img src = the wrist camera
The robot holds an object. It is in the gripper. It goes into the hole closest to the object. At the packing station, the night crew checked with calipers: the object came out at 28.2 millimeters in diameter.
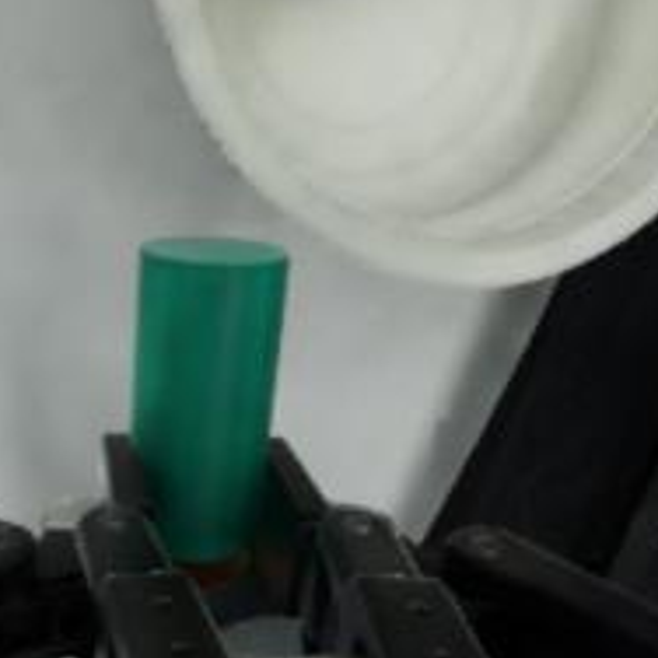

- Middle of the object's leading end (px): [191, 527]
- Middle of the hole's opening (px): [180, 545]
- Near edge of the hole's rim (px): [178, 588]
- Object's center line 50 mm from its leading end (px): [209, 298]
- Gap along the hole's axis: 5.1 mm
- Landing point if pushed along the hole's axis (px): [190, 546]
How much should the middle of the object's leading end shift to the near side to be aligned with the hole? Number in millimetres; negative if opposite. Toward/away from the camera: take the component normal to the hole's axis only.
-0.2
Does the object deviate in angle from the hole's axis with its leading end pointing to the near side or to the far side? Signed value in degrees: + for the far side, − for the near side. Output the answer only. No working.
-5.6
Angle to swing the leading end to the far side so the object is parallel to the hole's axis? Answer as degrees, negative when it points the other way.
5.6
